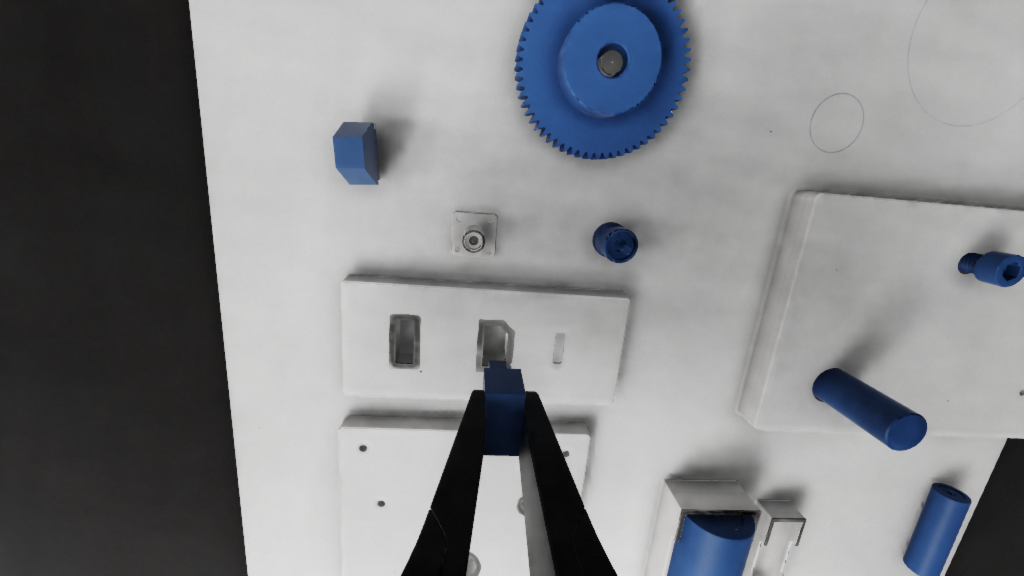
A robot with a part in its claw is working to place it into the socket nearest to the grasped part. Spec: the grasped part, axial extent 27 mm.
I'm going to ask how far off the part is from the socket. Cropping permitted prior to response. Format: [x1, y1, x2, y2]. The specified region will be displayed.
[410, 310, 560, 460]
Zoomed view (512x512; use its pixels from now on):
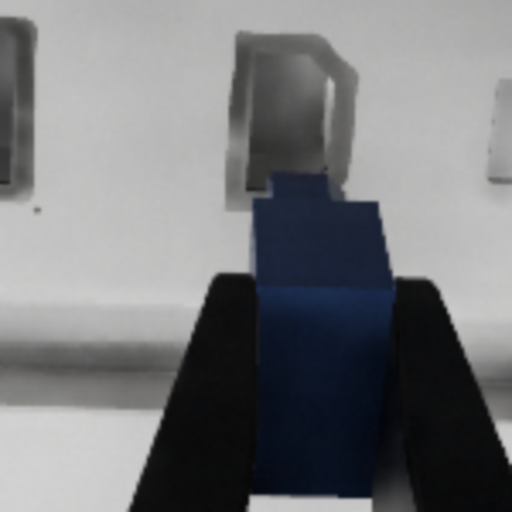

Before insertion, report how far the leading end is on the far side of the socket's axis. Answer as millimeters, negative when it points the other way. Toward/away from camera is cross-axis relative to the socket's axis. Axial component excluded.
+1.6

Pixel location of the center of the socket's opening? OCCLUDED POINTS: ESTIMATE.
[291, 125]

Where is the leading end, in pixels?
[302, 245]

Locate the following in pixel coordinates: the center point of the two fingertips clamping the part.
[305, 292]

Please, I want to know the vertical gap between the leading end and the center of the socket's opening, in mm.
27.4

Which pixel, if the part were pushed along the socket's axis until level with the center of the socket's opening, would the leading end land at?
[293, 137]
